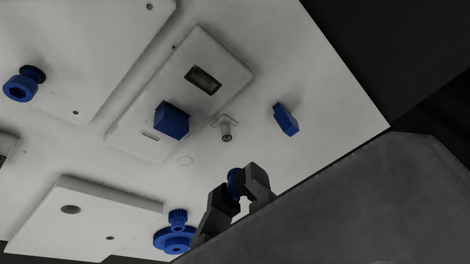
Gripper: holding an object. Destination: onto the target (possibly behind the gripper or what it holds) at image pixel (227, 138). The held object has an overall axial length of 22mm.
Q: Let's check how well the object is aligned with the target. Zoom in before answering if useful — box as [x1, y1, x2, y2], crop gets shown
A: [200, 120, 300, 220]
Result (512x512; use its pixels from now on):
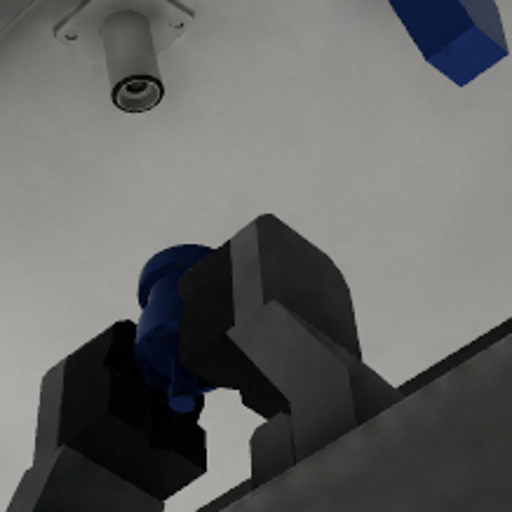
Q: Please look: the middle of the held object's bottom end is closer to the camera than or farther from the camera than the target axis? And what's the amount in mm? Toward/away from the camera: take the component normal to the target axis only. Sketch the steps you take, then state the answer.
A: Leading end at (191, 281), target at (138, 95)
Gap along the axis ≈ 32.6 mm
Pushed straight on, it lands at (155, 115)
Its miss has a component of 22.6 px farther from the camera
Scale that way ≈ 4.3 px/mm
Offset = 22.6 / 4.3 = 5.3 mm
Answer: 5.3 mm farther
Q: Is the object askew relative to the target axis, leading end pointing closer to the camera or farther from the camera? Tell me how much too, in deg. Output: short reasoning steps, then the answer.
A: If it were straight, the object would be seen about 55° from end-on
It's seen about 42° from end-on
Its rear end leans 55 - 42 = 13° closer to the camera, so its leading end points farther from the camera
Answer: 13° farther
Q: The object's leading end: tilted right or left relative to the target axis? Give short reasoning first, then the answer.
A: Leading end at (191, 281)
20 mm back along its center line: (185, 388)
If it were straight, that would be at (217, 407)
The difference has a component of 27.2 px left
At about 7.76 px/mm, that's 27.2 / 7.76 = 3.5 mm
Its rear end leans asin(3.5 / 20) = 10° that way, so its leading end points right
Answer: right
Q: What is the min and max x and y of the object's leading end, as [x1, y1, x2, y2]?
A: [138, 241, 243, 320]
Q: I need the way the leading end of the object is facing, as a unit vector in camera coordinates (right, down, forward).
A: [0.04, -0.53, 0.85]
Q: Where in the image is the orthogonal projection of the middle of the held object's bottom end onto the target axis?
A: (172, 263)
